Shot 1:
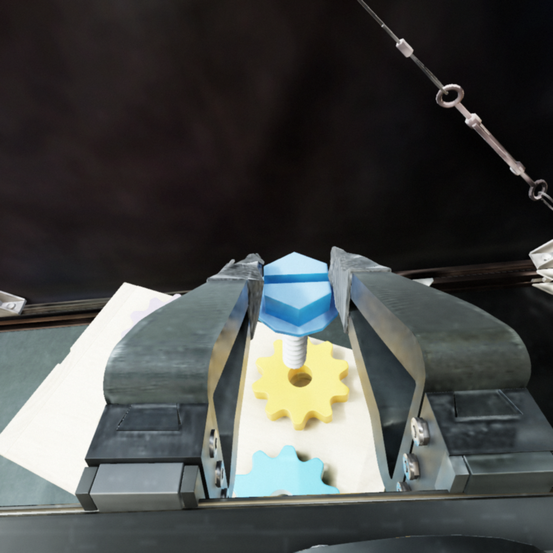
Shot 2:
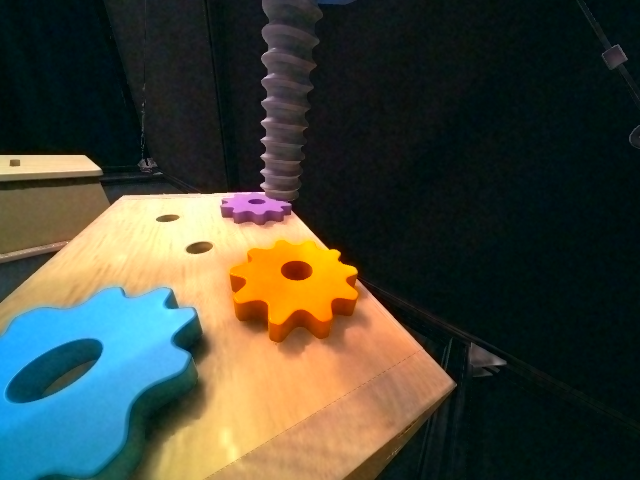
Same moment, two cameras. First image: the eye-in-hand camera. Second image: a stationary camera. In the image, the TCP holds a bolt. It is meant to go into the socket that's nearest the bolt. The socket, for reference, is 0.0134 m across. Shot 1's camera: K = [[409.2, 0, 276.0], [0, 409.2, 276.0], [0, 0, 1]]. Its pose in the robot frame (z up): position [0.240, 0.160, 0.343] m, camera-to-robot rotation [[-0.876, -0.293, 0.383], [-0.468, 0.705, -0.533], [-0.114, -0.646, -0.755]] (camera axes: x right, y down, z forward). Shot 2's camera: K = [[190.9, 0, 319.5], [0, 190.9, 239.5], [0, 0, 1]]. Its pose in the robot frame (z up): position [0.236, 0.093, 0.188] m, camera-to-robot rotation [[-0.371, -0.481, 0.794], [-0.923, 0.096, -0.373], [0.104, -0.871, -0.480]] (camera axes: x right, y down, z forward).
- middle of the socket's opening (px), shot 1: (300, 375)
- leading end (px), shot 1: (294, 358)
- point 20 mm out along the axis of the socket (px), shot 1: (297, 357)
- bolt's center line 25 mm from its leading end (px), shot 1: (295, 329)
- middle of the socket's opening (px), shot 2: (297, 269)
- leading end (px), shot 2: (282, 195)
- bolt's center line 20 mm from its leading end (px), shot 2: (287, 121)
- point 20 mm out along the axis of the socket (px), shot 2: (299, 227)
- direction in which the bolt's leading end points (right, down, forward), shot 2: [-0.17, 0.83, 0.53]
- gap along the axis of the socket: 33 mm
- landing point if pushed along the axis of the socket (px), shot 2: (281, 277)
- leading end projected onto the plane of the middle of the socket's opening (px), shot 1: (299, 389)

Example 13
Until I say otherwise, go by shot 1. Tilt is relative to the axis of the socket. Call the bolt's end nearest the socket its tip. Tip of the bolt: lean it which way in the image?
Right

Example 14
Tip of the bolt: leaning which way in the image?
Left

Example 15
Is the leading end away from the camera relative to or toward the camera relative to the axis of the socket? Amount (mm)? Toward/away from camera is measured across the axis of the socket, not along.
8 mm toward

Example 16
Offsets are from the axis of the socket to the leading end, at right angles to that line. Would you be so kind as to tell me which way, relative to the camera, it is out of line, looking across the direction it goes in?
Toward the camera

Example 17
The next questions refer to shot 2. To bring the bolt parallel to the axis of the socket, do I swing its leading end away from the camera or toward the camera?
toward

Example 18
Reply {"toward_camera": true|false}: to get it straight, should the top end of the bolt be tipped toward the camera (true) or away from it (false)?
{"toward_camera": false}
